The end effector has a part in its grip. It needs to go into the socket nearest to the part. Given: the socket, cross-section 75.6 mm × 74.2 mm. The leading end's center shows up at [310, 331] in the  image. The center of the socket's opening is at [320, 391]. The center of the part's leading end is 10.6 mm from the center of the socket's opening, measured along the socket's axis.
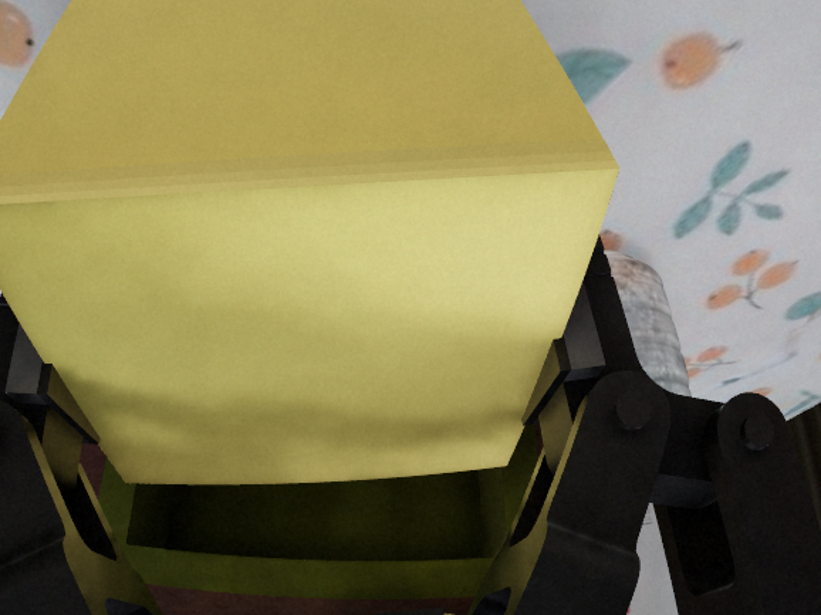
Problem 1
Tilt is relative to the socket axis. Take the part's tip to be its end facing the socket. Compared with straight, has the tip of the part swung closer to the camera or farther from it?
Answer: closer
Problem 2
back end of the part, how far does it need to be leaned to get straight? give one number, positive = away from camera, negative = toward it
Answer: -6°
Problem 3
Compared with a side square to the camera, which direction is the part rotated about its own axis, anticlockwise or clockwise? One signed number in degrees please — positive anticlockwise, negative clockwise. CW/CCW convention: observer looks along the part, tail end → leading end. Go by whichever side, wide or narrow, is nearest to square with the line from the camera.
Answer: -4
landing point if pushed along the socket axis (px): [313, 354]
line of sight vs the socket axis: 24°
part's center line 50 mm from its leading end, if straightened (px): [287, 166]
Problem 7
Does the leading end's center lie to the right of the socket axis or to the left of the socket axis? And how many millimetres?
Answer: left, 0.4 mm
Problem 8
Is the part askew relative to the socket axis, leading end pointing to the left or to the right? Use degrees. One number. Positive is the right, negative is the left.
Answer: -1
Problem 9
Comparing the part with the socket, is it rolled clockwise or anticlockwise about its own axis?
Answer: anticlockwise
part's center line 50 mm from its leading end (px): [290, 140]
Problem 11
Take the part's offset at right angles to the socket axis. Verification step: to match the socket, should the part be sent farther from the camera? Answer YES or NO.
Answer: NO
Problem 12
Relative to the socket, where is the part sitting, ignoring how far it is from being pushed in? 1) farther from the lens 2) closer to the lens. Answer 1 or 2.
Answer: 1
